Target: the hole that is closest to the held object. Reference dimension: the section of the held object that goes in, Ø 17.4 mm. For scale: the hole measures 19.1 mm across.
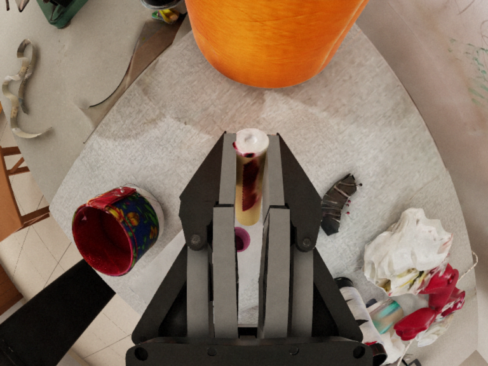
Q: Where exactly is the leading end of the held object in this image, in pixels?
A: [247, 215]
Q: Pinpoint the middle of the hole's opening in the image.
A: [237, 239]
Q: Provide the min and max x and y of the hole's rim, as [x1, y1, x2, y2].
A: [226, 228, 248, 250]
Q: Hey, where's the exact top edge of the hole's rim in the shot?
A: [237, 228]
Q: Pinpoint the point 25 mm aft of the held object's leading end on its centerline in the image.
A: [248, 195]
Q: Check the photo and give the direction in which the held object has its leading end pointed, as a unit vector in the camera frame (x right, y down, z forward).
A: [0.00, 0.61, 0.79]
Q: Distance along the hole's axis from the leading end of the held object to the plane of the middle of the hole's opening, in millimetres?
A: Hard to tell at this size: about 25 to 45 mm. A closer look would settle it.
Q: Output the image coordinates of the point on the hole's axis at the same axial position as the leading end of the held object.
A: [247, 226]
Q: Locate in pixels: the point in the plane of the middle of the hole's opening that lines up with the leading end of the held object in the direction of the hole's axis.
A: [237, 230]
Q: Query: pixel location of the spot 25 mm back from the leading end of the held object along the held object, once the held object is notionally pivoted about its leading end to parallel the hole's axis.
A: [257, 200]
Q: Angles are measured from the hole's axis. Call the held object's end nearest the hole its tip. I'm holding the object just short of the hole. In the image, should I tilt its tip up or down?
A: Up
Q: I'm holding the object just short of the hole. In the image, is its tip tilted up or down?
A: Down
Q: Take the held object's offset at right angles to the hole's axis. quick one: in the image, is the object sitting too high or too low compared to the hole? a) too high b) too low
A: a
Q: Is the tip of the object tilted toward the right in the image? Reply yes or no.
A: yes
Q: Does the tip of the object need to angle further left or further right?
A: Further left
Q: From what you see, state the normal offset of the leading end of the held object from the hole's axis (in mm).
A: 8.0
